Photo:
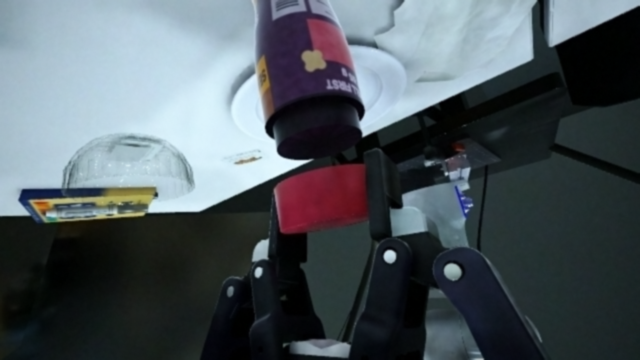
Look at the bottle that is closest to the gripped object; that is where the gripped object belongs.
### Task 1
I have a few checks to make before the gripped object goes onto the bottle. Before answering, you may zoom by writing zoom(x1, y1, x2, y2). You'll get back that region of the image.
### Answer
zoom(240, 80, 410, 250)
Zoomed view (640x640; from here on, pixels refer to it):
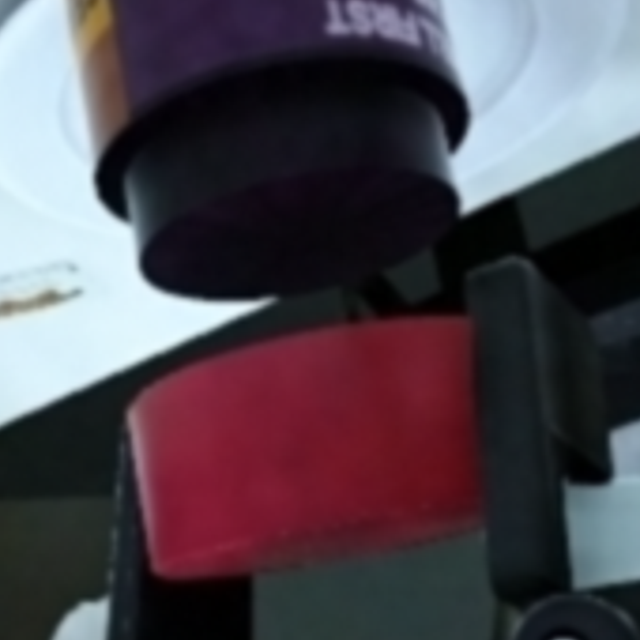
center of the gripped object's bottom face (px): (326, 383)
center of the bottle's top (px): (300, 243)
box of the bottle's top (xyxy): [137, 168, 462, 301]
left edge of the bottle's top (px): (140, 277)
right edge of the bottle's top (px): (462, 209)
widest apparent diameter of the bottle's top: 329 px
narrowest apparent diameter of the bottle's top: 120 px
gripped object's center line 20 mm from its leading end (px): (357, 542)
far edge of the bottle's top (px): (311, 293)
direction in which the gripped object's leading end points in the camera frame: [-0.18, -0.95, 0.24]
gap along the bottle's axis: 18.7 mm
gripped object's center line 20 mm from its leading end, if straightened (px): (359, 541)
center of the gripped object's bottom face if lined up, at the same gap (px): (329, 382)
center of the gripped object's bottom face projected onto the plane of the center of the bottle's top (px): (298, 245)
